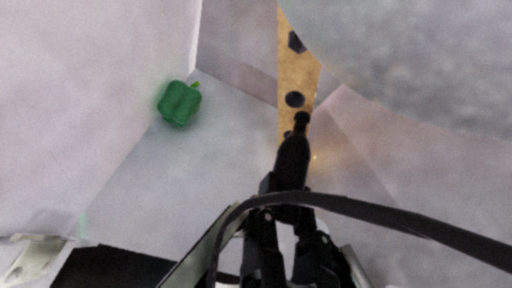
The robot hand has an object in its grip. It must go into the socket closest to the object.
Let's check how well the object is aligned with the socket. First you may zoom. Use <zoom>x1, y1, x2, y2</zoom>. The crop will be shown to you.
<zoom>250, 60, 360, 170</zoom>
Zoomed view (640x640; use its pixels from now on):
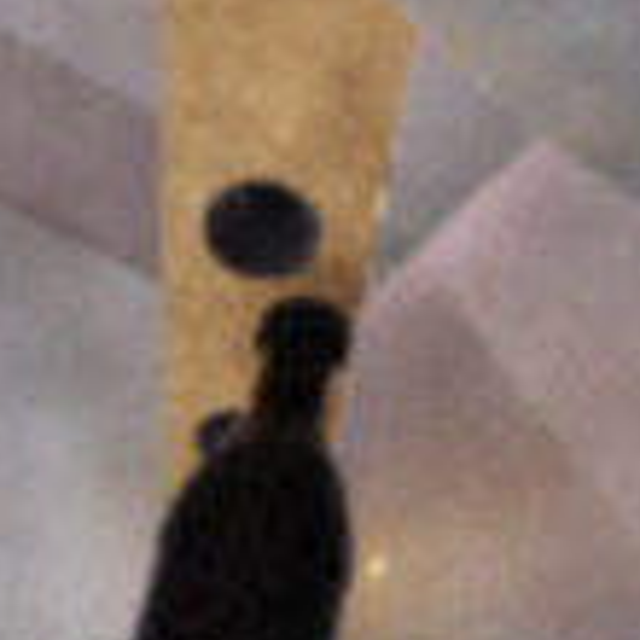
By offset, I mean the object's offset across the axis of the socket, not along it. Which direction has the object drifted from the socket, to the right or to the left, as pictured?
It has drifted to the right.
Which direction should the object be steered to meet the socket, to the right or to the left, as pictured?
It should be steered to the left.
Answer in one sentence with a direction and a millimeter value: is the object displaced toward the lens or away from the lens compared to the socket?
It is displaced 7.1 mm away from the lens.
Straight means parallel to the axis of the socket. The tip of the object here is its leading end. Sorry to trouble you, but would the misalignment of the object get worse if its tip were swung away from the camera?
No
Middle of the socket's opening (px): (259, 232)
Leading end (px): (306, 322)
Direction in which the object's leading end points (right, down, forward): [0.29, -0.88, 0.38]
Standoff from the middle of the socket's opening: 13.0 mm
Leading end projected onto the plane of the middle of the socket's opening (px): (318, 279)
